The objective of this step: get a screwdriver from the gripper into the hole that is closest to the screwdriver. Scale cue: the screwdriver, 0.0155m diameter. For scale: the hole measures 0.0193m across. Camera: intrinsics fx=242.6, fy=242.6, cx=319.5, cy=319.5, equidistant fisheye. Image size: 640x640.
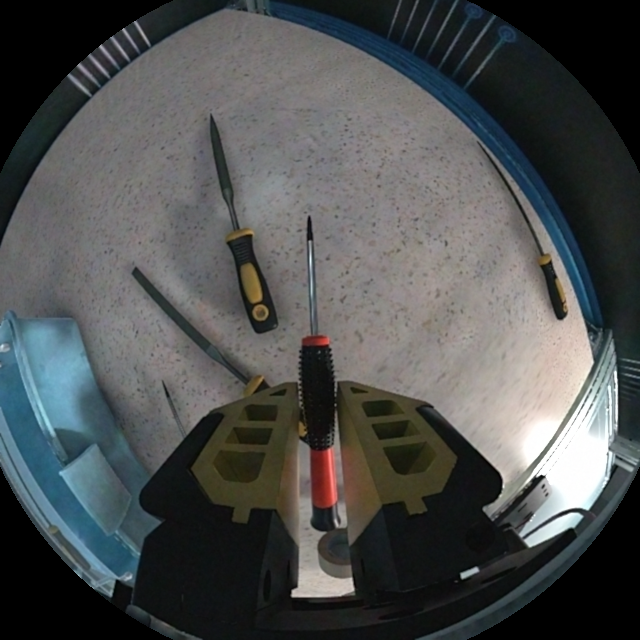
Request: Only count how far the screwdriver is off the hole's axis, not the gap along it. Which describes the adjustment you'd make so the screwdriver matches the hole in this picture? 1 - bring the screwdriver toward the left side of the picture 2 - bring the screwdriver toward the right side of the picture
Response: 2

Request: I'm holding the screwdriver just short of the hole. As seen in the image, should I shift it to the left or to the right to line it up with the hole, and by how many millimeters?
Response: To the right, 9.7 mm

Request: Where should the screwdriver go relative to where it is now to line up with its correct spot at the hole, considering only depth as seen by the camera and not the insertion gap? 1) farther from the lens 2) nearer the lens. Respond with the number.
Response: 1

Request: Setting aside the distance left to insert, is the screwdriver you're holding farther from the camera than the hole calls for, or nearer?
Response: Nearer

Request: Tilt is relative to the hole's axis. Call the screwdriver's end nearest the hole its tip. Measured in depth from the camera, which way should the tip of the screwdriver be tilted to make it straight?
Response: Away from the camera
